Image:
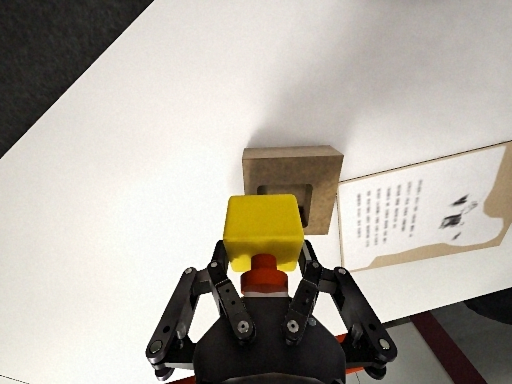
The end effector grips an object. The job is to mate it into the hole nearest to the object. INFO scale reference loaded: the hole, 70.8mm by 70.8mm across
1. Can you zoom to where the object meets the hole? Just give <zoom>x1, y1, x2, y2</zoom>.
<zoom>140, 120, 360, 340</zoom>
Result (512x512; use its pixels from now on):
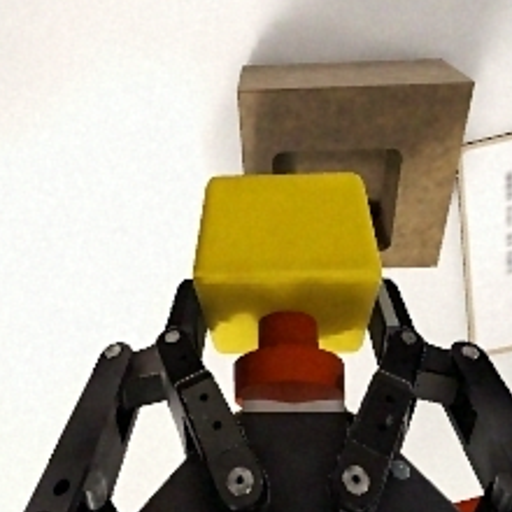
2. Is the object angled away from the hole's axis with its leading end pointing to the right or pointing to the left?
Right
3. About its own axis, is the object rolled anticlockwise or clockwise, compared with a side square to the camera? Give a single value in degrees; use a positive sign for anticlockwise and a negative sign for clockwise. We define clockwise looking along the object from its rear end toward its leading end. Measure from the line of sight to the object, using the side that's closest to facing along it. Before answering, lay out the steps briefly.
Across its leading end, its midline runs from (219, 219) to (350, 216)
Square to the camera, that would run from (219, 219) to (350, 216)
So it's rolled about 0°
Answer: 0
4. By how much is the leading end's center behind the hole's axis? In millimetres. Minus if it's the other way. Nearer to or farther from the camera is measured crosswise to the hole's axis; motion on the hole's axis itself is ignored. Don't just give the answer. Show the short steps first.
Leading end at (284, 217), hole at (335, 205)
Gap along the axis ≈ 30.8 mm
Pushed straight in, it lands at (282, 186)
Its miss has a component of 26.9 px toward the viewer
Scale that way ≈ 1.47 px/mm
Offset = 26.9 / 1.47 = 18.3 mm
Answer: -18.3
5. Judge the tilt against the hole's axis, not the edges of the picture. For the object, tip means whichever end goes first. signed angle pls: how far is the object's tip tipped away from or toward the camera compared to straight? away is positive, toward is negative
-16°
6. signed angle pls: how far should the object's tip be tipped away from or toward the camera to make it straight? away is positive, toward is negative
+16°
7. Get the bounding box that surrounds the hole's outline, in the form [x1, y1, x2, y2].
[271, 148, 403, 254]
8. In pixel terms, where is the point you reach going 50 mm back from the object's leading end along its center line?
(287, 312)
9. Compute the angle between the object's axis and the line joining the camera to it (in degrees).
51 deg
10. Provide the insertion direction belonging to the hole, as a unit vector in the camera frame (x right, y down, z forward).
[0.00, -0.48, 0.88]
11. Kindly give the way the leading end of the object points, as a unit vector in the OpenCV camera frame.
[0.00, -0.70, 0.71]
